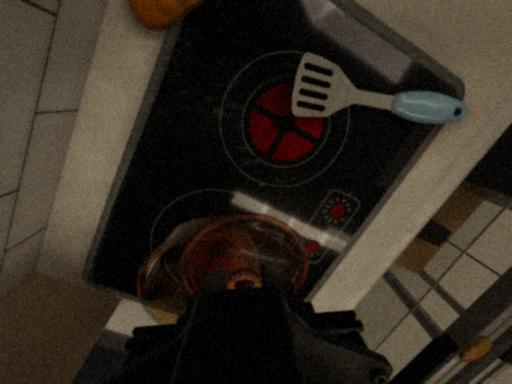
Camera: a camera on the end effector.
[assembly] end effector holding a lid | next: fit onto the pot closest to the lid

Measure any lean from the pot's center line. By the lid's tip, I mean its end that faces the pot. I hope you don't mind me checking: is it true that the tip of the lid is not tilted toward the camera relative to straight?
No
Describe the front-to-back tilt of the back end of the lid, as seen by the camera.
Leaning away from the camera
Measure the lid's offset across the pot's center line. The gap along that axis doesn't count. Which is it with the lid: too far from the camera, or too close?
Too close to the camera, 27 mm.
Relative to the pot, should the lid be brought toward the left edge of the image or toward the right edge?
It should be brought toward the left edge.
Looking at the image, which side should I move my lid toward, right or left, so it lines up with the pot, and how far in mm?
Left, 27 mm
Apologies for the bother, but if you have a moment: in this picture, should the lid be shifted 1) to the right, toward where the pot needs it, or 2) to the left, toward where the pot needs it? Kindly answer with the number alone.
2
